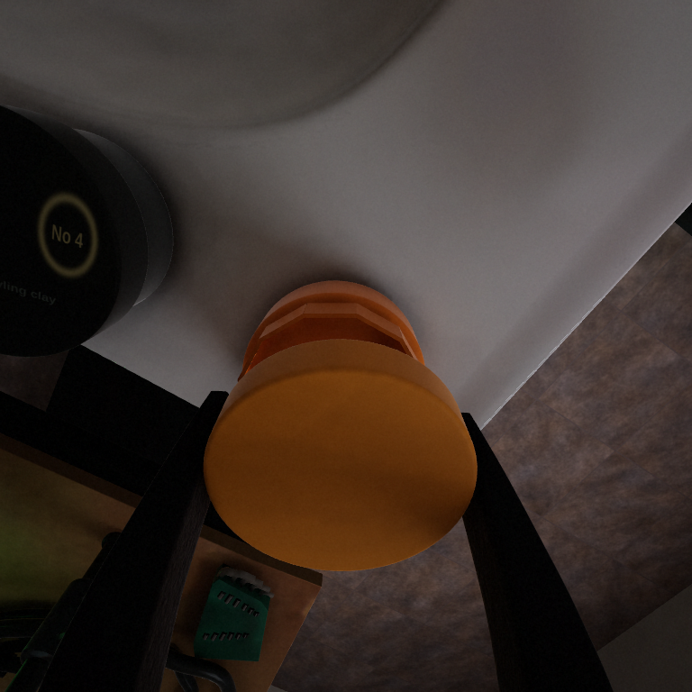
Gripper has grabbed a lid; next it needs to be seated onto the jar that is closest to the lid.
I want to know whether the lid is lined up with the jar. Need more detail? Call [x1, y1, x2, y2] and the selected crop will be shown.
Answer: [150, 260, 490, 600]
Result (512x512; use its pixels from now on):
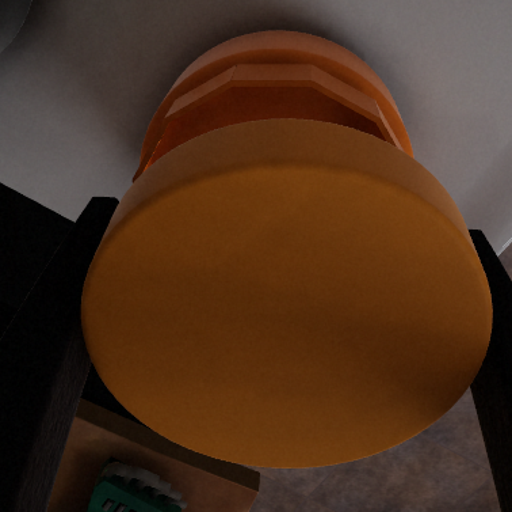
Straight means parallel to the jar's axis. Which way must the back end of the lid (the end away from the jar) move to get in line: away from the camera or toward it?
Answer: Toward it
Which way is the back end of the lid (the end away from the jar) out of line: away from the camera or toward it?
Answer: Away from the camera
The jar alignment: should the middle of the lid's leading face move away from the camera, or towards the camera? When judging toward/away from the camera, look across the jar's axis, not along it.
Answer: towards
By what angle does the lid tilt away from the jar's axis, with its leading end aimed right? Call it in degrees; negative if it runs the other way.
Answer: -1
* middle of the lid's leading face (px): (287, 279)
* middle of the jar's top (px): (273, 213)
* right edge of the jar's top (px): (416, 225)
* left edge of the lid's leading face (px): (104, 267)
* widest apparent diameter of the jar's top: 285 px
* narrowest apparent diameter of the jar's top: 248 px
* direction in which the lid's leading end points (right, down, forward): [0.01, -0.46, 0.89]
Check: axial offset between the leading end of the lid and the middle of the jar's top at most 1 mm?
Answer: no
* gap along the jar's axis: 21 mm
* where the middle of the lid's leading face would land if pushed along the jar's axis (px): (291, 224)
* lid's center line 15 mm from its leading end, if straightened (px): (285, 329)
